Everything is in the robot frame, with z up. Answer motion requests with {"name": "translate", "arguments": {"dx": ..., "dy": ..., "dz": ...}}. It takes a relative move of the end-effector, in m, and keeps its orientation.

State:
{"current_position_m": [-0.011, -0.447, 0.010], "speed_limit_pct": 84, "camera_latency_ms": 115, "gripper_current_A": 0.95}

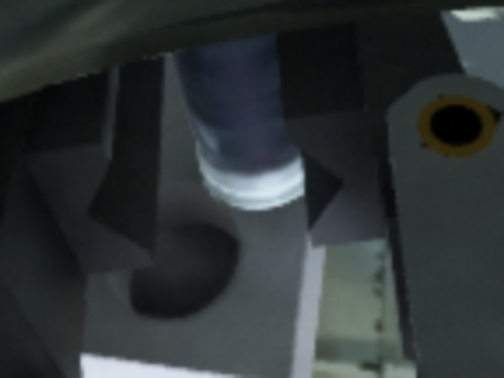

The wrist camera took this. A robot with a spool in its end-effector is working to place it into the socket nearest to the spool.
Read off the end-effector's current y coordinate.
-0.447
